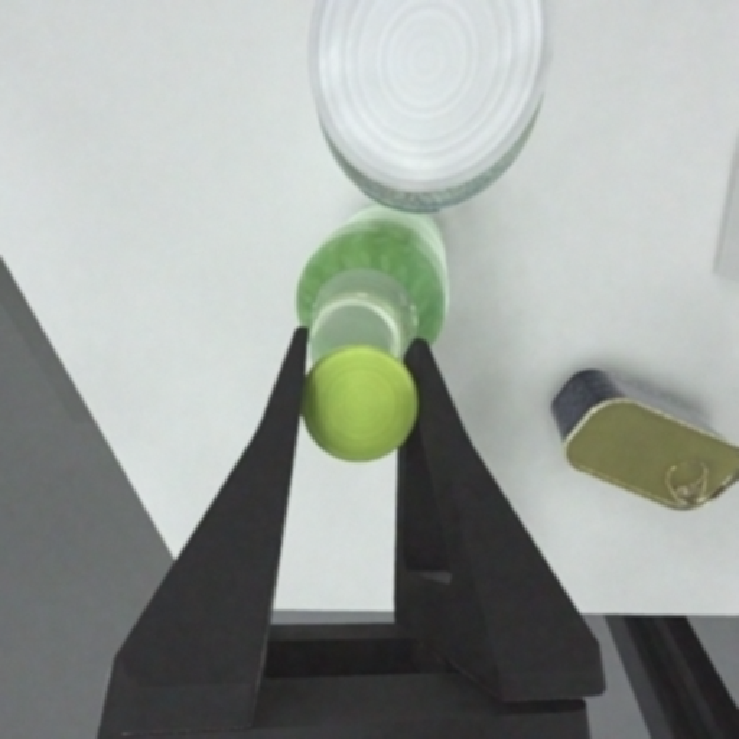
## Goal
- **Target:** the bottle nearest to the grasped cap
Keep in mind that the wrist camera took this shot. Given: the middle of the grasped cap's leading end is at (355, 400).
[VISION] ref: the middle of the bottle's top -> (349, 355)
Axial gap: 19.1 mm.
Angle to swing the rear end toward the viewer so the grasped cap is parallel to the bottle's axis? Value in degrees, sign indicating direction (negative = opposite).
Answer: -31
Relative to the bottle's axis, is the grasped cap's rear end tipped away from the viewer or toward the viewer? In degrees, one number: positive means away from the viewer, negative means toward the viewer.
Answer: -31
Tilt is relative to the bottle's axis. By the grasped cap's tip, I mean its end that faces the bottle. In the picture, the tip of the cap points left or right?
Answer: left
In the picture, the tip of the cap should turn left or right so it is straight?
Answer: right
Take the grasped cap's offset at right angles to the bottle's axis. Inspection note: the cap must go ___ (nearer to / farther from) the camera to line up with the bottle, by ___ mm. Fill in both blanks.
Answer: Nearer to, 3 mm
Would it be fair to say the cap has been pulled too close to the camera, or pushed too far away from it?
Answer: pushed
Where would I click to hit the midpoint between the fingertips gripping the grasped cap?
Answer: (359, 341)
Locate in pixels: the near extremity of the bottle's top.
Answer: (361, 318)
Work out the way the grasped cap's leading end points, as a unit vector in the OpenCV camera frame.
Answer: [-0.15, -0.01, 0.99]
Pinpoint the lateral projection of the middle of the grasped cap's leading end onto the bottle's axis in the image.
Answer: (337, 386)
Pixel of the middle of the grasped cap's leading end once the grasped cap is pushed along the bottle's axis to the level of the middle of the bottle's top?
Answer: (365, 368)
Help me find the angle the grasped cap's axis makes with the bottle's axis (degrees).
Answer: 31 deg
